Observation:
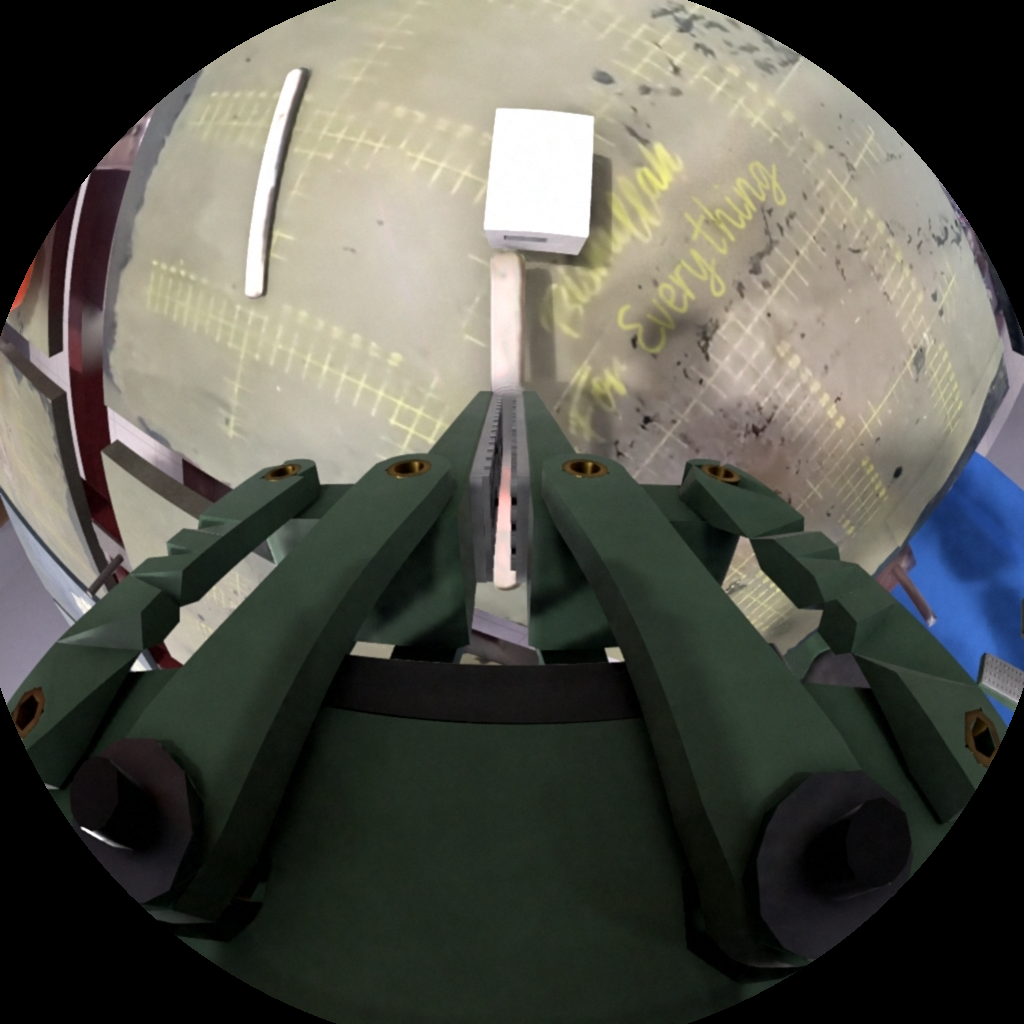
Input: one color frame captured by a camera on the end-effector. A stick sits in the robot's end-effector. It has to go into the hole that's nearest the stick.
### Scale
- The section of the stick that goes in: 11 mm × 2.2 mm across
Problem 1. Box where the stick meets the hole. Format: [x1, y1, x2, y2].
[440, 210, 620, 390]
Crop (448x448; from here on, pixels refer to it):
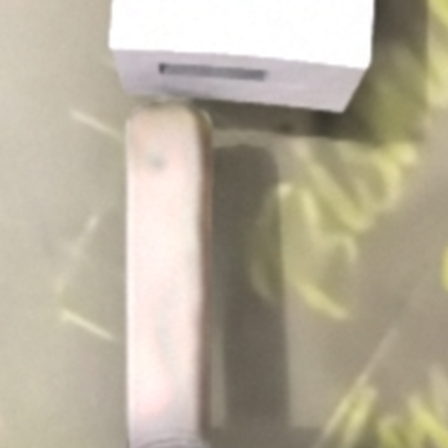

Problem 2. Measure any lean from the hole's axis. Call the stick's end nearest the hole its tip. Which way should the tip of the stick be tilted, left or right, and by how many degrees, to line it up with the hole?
Right, 4 degrees

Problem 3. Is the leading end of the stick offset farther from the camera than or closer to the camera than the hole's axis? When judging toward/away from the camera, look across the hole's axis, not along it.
farther

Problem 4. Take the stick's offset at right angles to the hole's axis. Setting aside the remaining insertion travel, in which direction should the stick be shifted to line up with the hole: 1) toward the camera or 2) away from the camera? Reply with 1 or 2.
1

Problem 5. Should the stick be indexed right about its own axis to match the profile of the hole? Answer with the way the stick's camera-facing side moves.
no

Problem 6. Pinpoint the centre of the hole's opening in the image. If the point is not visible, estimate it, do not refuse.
(213, 71)

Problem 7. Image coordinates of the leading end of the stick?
(169, 101)

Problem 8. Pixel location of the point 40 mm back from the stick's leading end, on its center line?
(168, 392)

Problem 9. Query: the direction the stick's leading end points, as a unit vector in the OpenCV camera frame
[0.00, -0.92, -0.40]

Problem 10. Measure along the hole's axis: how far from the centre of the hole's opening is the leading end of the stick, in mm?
2 mm

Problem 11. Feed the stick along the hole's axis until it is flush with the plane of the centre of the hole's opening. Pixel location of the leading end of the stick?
(170, 86)

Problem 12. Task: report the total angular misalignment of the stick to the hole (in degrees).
4°
